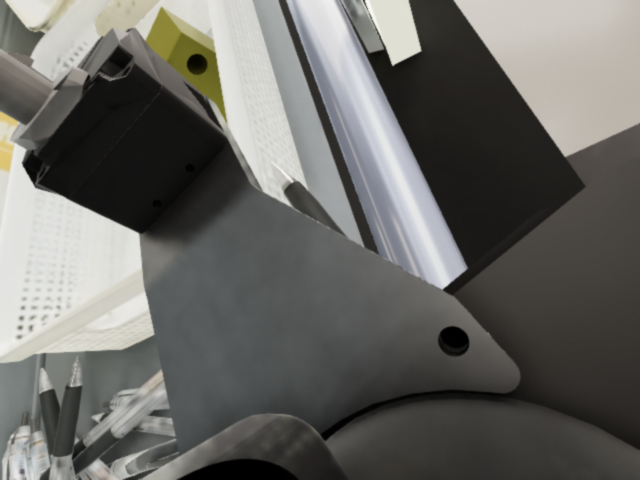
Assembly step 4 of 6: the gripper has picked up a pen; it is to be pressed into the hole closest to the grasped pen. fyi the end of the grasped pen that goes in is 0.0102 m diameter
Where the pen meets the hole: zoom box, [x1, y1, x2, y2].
[100, 0, 370, 270]
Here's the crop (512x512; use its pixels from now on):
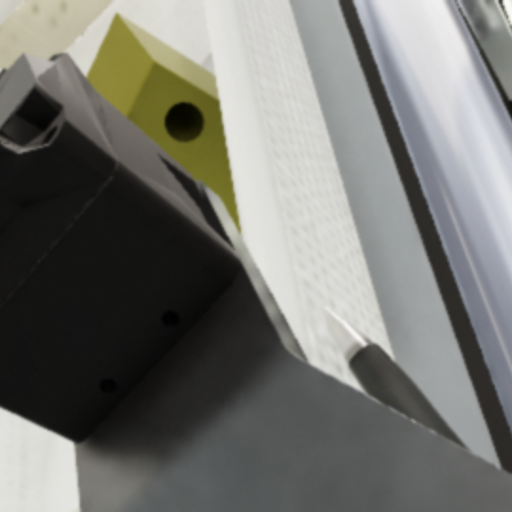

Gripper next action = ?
Tilt the pen's tail end 7° to the left and 12° toward the top of the picture, pivoting on its leading end. Shift the pen 1.2 mm to the left and 2.5 mm toward the top of the picture. Then push it straight in.

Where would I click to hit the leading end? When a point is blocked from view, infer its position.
[324, 309]

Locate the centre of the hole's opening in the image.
[184, 122]

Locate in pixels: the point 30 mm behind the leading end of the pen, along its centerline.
[400, 403]

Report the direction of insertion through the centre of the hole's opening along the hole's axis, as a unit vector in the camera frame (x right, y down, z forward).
[-0.50, -0.68, 0.53]

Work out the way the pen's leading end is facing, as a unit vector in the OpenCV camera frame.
[-0.59, -0.74, 0.32]

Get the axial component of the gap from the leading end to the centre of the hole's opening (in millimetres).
94.2 mm

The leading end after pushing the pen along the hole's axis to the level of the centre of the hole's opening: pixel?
[190, 129]

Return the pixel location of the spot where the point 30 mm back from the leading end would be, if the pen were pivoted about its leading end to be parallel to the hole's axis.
[386, 392]

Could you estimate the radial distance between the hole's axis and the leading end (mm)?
2.8 mm
